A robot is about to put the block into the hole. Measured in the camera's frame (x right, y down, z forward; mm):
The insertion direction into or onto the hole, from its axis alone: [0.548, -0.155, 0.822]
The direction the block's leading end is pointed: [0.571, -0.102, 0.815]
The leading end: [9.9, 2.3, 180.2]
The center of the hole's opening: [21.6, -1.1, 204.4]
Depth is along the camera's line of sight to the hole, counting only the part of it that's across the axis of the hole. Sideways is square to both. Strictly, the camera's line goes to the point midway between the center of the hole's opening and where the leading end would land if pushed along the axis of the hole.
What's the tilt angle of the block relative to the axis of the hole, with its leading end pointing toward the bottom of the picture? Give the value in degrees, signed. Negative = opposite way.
3

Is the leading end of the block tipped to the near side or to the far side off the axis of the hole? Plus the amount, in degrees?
0°

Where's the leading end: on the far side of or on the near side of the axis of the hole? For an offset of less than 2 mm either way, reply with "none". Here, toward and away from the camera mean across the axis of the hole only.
near side
